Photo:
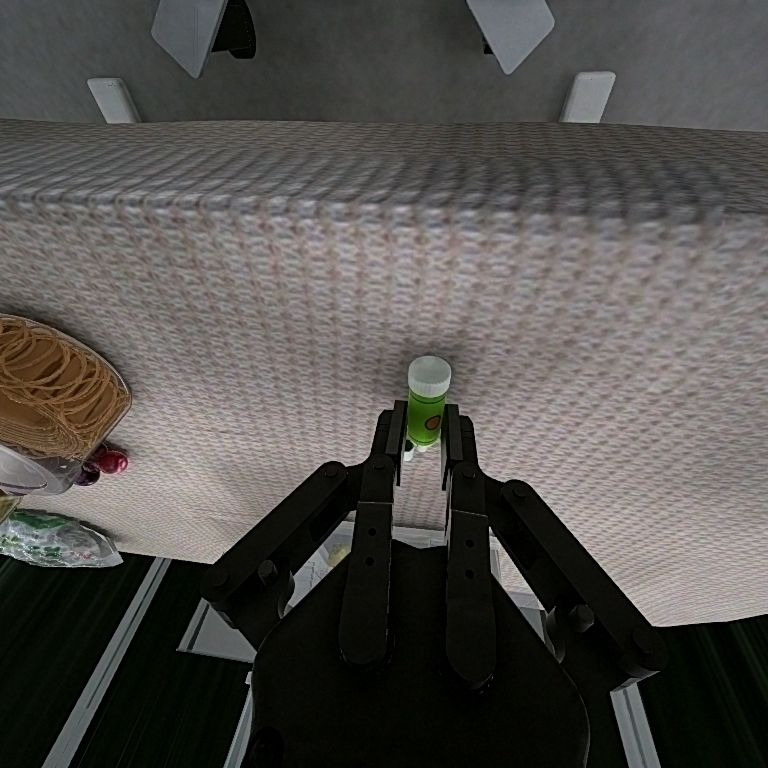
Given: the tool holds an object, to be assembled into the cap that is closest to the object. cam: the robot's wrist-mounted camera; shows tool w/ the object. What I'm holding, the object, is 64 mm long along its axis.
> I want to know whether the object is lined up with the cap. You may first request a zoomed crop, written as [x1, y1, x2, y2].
[390, 400, 490, 500]
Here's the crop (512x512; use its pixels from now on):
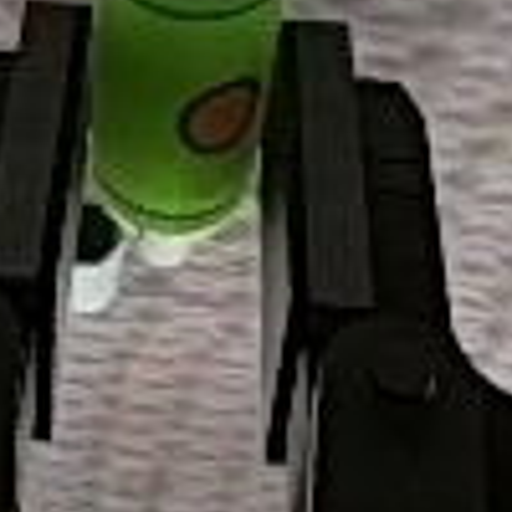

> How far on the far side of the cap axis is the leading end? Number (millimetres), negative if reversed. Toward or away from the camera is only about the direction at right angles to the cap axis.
-5.4

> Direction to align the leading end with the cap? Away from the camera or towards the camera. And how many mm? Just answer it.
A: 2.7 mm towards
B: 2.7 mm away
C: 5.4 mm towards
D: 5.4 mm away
D

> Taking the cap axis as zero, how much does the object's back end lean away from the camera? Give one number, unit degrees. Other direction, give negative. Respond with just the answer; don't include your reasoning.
0
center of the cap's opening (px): (83,233)
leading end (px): (162,243)
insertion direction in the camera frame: [0.04, 0.68, 0.74]
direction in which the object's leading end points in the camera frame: [0.03, 0.68, 0.73]
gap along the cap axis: 7.8 mm
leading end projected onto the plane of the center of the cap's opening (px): (159,279)
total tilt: 1°
